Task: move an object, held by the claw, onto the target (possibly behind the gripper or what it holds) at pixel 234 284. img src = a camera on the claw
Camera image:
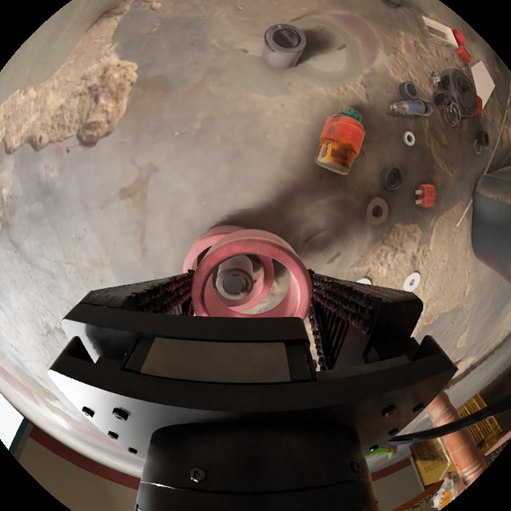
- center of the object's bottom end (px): (251, 280)
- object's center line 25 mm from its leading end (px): (251, 297)
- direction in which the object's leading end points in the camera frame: [-0.03, -0.29, 0.96]
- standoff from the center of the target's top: 10 mm
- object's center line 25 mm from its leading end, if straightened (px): (252, 301)
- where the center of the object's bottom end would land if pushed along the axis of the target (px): (250, 273)

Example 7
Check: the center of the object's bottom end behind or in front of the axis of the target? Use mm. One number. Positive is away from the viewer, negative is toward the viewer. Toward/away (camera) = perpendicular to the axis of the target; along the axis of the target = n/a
-10

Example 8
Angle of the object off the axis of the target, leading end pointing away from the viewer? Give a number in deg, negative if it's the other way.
+7

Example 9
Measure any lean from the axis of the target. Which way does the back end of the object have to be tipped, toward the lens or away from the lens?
Away from the lens
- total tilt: 7 degrees
